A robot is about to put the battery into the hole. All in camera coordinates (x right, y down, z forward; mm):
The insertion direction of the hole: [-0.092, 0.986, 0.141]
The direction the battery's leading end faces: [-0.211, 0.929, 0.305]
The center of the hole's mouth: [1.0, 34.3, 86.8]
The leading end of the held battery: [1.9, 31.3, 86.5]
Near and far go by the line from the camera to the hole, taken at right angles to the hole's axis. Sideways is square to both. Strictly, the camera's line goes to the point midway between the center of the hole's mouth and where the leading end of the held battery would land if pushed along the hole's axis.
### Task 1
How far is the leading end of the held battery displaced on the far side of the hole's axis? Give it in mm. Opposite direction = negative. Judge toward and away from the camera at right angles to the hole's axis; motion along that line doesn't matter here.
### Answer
0.1

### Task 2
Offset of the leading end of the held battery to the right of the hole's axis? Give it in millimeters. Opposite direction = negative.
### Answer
0.6

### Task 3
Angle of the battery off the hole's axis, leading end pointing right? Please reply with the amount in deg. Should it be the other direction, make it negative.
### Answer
-8

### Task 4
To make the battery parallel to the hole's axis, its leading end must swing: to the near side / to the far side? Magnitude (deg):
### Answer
Near side, 9°
